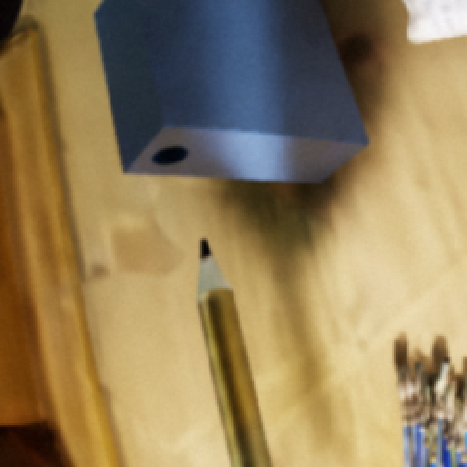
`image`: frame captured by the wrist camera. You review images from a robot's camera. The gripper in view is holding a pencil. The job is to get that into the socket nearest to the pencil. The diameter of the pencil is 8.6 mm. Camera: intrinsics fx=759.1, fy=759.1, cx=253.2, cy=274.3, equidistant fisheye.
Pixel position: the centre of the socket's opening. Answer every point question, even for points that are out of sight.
[170, 155]
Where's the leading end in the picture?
[202, 238]
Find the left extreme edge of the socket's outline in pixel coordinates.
[151, 160]
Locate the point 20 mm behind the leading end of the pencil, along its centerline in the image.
[219, 319]
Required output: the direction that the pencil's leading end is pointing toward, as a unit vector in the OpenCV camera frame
[-0.21, -0.91, 0.36]
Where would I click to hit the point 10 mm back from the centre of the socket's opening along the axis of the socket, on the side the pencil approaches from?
[178, 191]
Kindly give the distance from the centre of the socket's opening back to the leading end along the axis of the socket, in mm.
25.7
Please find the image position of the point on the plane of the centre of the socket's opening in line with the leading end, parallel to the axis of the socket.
[180, 142]
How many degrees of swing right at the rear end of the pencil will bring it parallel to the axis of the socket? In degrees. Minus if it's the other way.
1
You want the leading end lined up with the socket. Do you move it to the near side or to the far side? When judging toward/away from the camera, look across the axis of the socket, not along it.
Far side
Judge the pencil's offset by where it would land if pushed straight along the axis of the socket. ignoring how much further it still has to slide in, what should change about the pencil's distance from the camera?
make it farther
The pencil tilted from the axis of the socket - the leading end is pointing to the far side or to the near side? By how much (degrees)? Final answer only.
4° to the far side
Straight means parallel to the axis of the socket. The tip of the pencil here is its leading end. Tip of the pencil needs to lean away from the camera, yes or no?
No
